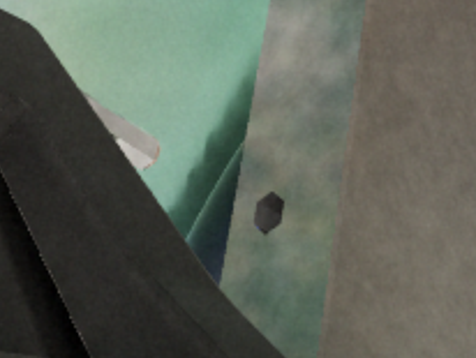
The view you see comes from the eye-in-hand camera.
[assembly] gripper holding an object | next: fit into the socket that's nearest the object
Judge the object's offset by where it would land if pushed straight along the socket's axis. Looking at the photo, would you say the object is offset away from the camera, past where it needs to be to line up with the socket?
No
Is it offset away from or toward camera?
Toward
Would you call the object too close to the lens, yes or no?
Yes
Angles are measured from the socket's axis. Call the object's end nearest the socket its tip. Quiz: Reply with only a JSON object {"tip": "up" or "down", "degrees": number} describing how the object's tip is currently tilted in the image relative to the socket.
{"tip": "down", "degrees": 4.4}
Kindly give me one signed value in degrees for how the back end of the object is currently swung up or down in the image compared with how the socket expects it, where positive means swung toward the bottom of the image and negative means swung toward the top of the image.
-4.4°
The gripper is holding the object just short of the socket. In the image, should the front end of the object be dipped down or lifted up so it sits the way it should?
up
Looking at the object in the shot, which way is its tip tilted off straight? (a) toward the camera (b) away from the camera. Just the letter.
a
